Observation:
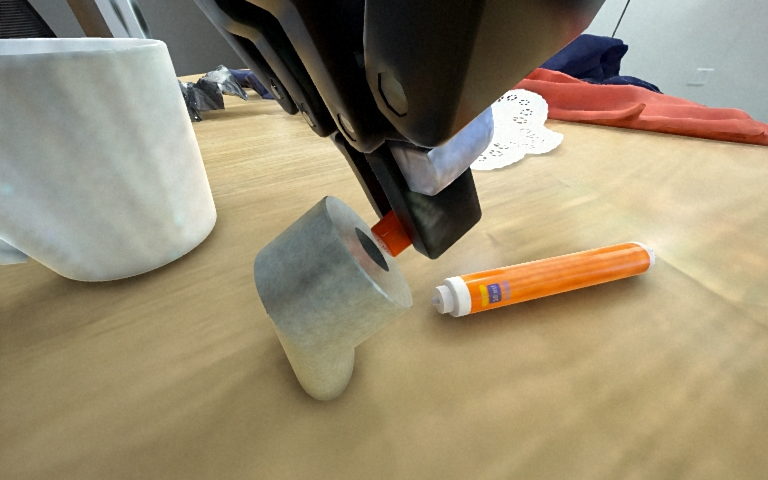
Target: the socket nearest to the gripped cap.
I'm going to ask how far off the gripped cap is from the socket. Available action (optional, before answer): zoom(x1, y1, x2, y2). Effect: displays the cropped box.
zoom(330, 210, 430, 310)
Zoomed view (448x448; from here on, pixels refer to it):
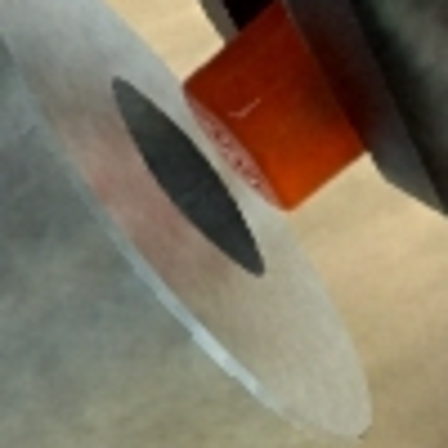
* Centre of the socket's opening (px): (189, 175)
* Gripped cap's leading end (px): (230, 152)
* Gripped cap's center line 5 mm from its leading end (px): (286, 106)
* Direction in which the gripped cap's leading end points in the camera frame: [-0.76, 0.63, -0.17]
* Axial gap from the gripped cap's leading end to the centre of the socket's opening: 3.2 mm
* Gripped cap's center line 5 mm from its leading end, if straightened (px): (289, 107)
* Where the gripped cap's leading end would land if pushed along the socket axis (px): (194, 180)

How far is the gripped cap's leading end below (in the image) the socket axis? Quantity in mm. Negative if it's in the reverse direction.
0.4

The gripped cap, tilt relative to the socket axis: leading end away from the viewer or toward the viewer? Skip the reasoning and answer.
Toward

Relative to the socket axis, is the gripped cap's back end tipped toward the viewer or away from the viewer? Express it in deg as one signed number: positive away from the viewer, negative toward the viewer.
19
